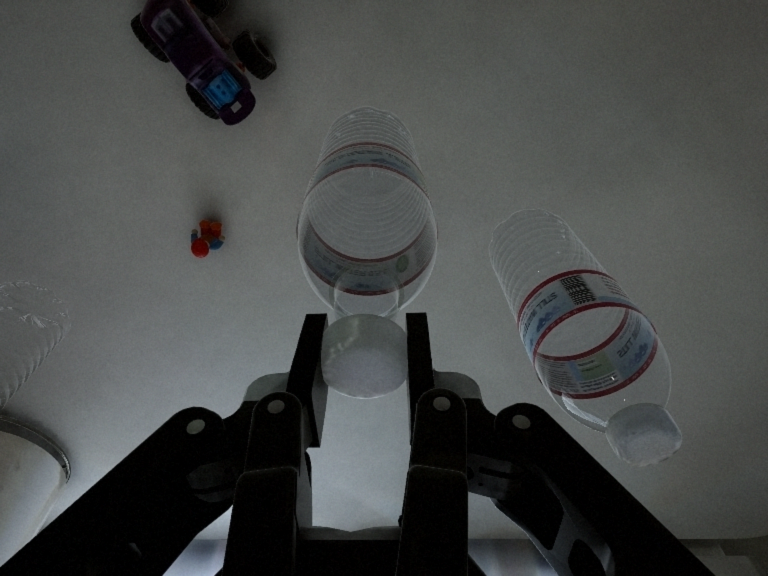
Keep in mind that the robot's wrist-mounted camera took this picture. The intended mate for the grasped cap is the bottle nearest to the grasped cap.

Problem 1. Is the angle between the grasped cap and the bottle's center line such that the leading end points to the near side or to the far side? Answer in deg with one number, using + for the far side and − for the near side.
-7
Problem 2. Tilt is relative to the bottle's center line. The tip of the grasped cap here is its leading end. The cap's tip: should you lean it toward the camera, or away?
away
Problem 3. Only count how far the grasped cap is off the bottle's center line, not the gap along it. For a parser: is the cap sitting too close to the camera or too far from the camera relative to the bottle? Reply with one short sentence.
It is too far from the camera.
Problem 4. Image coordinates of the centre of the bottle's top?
[365, 311]
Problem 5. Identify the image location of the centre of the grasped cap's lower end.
[365, 345]
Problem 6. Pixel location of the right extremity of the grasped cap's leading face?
[409, 346]
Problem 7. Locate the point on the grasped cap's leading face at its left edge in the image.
[320, 343]
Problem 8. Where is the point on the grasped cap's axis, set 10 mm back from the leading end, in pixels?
[364, 368]
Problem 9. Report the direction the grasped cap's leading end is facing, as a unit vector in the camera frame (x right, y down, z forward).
[0.00, -0.64, 0.77]
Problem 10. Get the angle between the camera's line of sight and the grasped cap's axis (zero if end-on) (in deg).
47°
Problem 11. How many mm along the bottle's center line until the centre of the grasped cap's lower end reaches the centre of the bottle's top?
15.4 mm
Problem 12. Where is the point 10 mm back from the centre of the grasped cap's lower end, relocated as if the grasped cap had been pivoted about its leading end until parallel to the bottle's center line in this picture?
[364, 365]
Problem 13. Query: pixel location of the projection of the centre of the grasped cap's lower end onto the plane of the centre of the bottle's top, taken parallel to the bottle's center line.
[366, 317]
